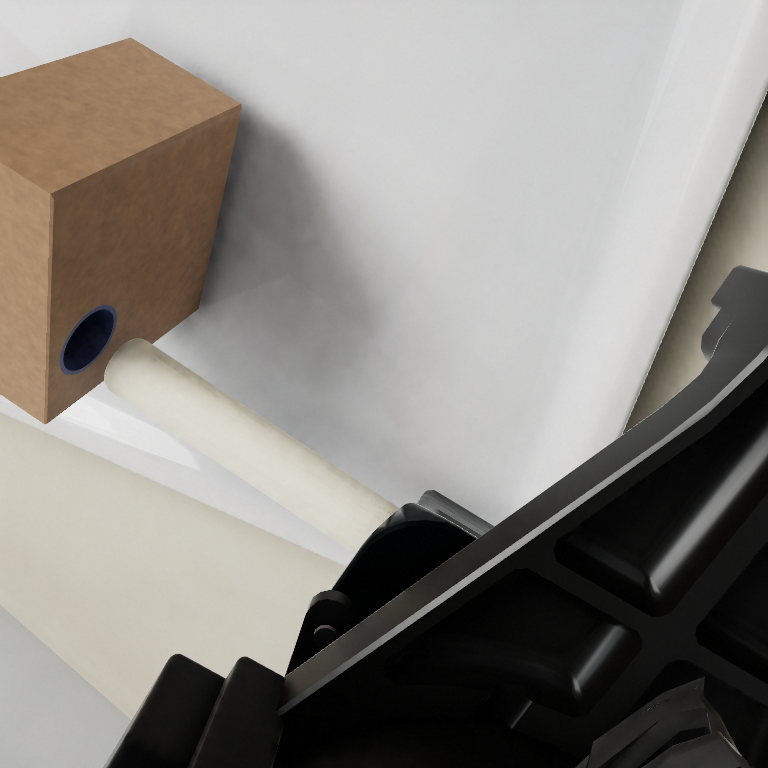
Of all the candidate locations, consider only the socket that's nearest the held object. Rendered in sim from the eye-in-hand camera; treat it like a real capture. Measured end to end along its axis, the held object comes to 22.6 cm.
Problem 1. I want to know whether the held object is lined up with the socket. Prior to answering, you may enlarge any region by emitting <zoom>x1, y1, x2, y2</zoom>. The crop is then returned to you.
<zoom>0, 170, 330, 500</zoom>
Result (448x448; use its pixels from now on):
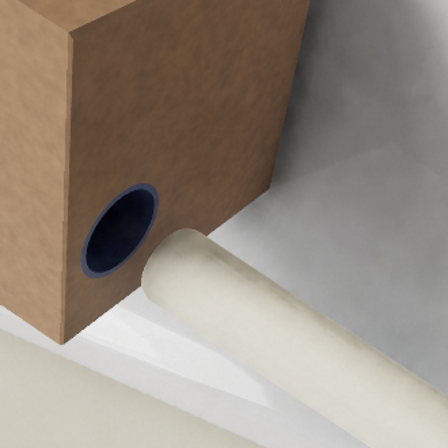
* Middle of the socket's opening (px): (121, 231)
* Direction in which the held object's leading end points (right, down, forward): [-0.84, -0.55, 0.04]
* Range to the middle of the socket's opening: 18.2 cm
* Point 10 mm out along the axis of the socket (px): (170, 263)
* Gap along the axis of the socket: 6.0 mm
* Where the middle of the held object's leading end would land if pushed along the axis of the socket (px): (133, 238)
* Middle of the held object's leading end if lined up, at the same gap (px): (150, 250)

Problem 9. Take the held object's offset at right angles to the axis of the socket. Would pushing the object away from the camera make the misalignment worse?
Yes

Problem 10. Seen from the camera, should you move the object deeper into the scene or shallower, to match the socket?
Shallower

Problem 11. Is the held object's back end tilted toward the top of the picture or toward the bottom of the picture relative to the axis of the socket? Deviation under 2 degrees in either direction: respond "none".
none

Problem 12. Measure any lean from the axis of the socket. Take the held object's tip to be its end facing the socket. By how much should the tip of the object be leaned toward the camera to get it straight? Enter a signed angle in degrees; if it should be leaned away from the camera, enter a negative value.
-5°
